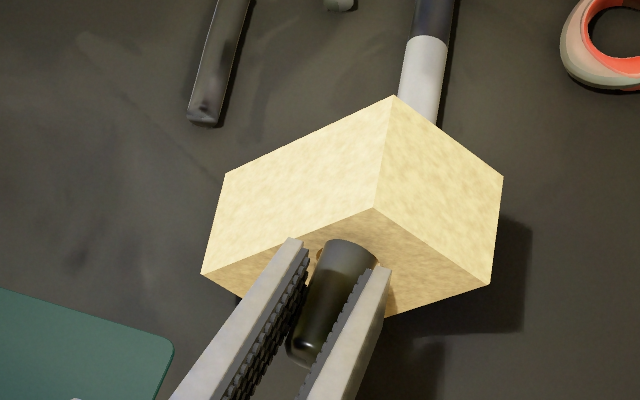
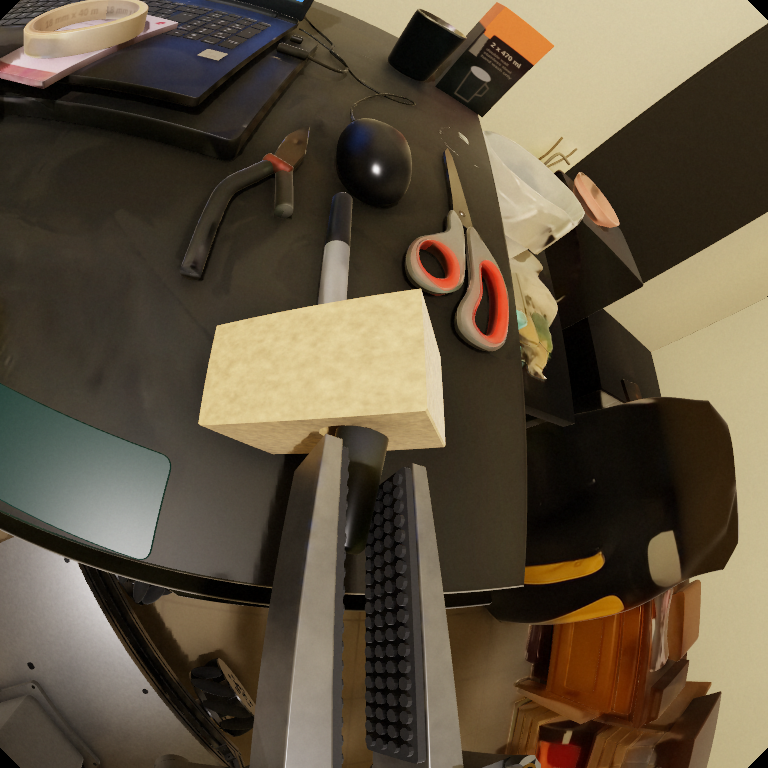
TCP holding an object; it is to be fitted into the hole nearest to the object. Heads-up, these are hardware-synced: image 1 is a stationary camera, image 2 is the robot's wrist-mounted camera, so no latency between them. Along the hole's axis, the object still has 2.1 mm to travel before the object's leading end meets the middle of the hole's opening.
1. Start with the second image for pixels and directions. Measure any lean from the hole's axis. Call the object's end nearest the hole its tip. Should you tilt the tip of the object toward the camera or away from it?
toward
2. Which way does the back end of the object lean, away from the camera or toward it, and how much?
Toward the camera, 4 degrees.
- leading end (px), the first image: [350, 255]
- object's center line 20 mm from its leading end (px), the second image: [348, 503]
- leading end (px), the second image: [362, 435]
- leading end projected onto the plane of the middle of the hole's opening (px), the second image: [362, 428]
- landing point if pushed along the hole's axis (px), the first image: [351, 248]
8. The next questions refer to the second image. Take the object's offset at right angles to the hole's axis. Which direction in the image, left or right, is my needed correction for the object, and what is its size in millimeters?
Left, 4.2 mm
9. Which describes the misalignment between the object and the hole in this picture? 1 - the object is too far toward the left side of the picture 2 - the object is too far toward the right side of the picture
2
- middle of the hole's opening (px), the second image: [348, 433]
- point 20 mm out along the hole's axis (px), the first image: [335, 324]
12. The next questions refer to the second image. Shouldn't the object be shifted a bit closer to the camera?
No
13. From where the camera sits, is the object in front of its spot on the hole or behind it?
in front
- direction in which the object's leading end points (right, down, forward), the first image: [0.36, -0.80, 0.47]
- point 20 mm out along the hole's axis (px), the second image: [346, 498]
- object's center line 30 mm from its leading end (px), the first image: [310, 348]
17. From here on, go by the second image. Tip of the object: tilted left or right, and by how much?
Right by 11°
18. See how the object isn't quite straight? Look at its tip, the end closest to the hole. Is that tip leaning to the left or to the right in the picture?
Right
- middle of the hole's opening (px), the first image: [348, 261]
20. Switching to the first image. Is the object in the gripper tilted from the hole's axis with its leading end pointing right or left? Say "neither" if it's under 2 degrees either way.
right
